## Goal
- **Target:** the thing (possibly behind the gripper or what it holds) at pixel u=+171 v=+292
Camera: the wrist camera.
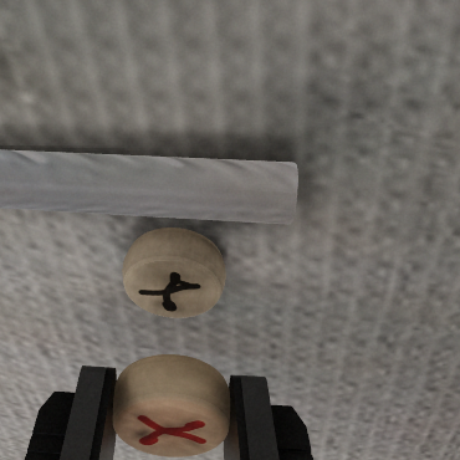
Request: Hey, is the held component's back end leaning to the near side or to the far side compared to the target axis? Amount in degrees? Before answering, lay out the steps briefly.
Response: Leading end at (172, 384)
10 mm back along its center line: (170, 426)
If it were straight, that would be at (167, 427)
The difference has a component of 1.9 px to the near side
At about 2.18 px/mm, that's 1.9 / 2.18 = 0.9 mm
Its back end leans asin(0.9 / 10) = 5° that way, so its leading end points to the far side
Answer: 5 deg to the near side

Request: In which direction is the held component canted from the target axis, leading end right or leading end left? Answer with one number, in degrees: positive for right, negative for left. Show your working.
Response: Leading end at (172, 384)
10 mm back along its center line: (170, 426)
If it were straight, that would be at (167, 427)
The difference has a component of 3.0 px right
At about 4.95 px/mm, that's 3.0 / 4.95 = 0.6 mm
Its back end leans asin(0.6 / 10) = 3° that way, so its leading end points left
Answer: -3

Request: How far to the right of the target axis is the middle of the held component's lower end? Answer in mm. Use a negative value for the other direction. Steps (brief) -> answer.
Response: Leading end at (172, 384), target at (171, 292)
Gap along the axis ≈ 24.3 mm
Pushed straight on, it lands at (182, 293)
Its miss has a component of 11.6 px right
Scale that way ≈ 4.18 px/mm
Offset = 11.6 / 4.18 = 2.8 mm
Answer: 2.8
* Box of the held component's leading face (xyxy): [117, 350, 228, 414]
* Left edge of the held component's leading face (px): (116, 379)
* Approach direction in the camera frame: [0.14, -0.74, 0.66]
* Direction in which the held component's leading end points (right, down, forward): [0.07, -0.69, 0.72]
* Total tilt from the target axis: 6 deg
